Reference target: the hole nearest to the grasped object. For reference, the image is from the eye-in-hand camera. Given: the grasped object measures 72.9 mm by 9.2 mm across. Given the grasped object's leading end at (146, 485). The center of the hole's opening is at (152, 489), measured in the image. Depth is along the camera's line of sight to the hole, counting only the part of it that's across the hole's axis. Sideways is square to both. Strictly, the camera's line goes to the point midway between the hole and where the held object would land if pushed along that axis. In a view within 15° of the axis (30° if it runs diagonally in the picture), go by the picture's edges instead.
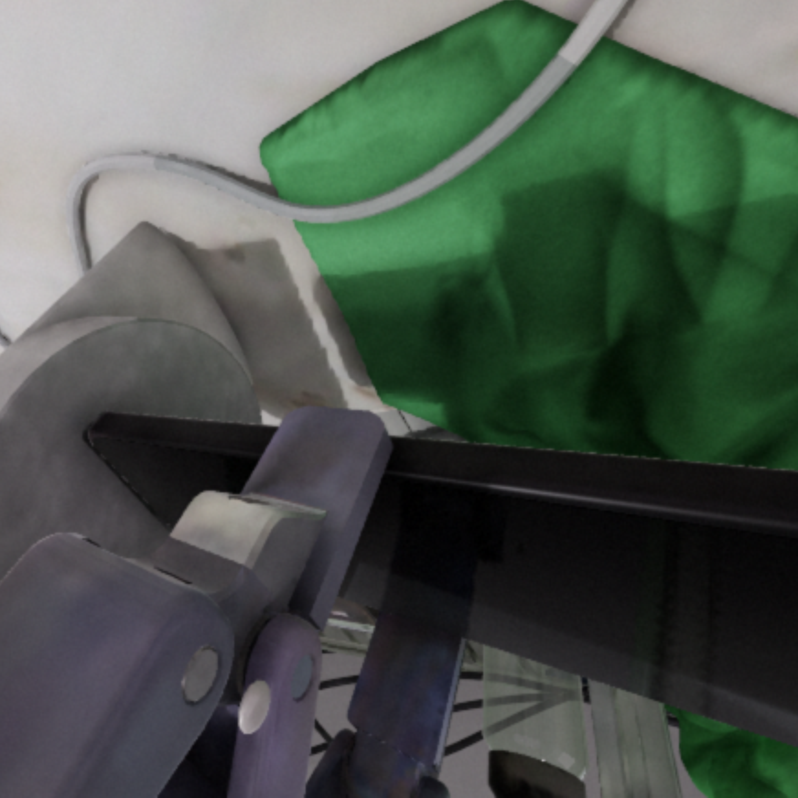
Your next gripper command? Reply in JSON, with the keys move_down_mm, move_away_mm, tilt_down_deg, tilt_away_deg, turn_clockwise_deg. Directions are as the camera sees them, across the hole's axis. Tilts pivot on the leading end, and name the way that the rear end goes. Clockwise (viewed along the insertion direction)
{"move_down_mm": 0.1, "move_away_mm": 8.5, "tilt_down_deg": 8, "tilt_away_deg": -2, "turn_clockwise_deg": 1}
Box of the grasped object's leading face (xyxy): [83, 417, 196, 543]
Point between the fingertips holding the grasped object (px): (403, 497)
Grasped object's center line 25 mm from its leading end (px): (197, 497)
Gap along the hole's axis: 6.6 mm
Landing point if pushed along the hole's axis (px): (136, 480)
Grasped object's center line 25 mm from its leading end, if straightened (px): (191, 507)
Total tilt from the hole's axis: 8°
